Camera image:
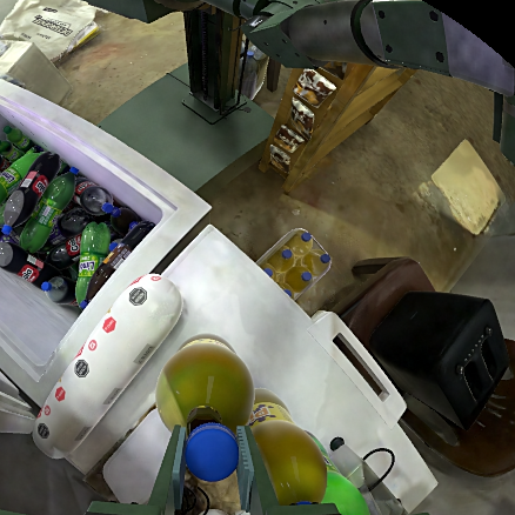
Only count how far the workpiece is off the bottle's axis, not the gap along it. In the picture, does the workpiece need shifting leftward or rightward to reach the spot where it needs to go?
It needs shifting leftward.

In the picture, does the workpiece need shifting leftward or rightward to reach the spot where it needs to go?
It needs shifting leftward.

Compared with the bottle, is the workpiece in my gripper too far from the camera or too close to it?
It's too close to the camera.

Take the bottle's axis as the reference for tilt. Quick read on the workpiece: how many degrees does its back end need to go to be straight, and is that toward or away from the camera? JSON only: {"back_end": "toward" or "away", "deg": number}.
{"back_end": "away", "deg": 13}

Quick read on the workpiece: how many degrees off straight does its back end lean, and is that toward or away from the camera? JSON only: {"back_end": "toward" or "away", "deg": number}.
{"back_end": "toward", "deg": 13}

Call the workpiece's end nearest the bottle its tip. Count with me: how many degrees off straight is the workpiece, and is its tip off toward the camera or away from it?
13 degrees, away from the camera.
